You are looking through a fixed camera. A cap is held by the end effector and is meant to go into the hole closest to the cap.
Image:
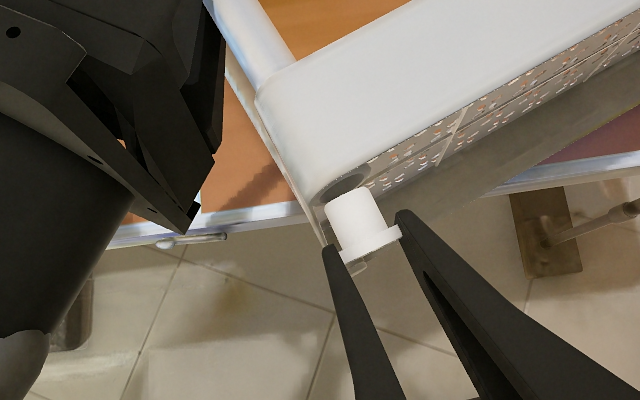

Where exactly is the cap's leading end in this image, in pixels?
[344, 196]

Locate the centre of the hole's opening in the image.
[341, 188]

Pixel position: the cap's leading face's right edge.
[367, 185]

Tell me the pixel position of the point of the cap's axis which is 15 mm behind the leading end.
[369, 248]

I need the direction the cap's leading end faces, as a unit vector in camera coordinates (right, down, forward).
[-0.43, -0.89, 0.14]

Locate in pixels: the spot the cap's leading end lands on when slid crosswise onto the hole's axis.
[346, 196]

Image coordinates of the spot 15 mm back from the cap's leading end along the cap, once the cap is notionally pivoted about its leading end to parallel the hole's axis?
[374, 245]

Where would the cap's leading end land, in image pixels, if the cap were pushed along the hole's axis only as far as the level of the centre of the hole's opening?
[340, 188]

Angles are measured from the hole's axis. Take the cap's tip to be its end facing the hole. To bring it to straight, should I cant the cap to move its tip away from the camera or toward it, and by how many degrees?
Tip away from the camera, 7°

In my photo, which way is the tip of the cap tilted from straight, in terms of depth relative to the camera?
Toward the camera

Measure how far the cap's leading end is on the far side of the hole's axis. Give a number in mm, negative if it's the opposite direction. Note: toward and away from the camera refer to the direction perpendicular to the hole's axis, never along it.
0

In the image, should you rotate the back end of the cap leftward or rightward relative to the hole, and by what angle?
Rightward, 5°

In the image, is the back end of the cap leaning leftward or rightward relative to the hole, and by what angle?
Leftward, 5°

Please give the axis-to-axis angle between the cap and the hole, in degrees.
9°

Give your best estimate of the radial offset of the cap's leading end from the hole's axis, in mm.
1 mm
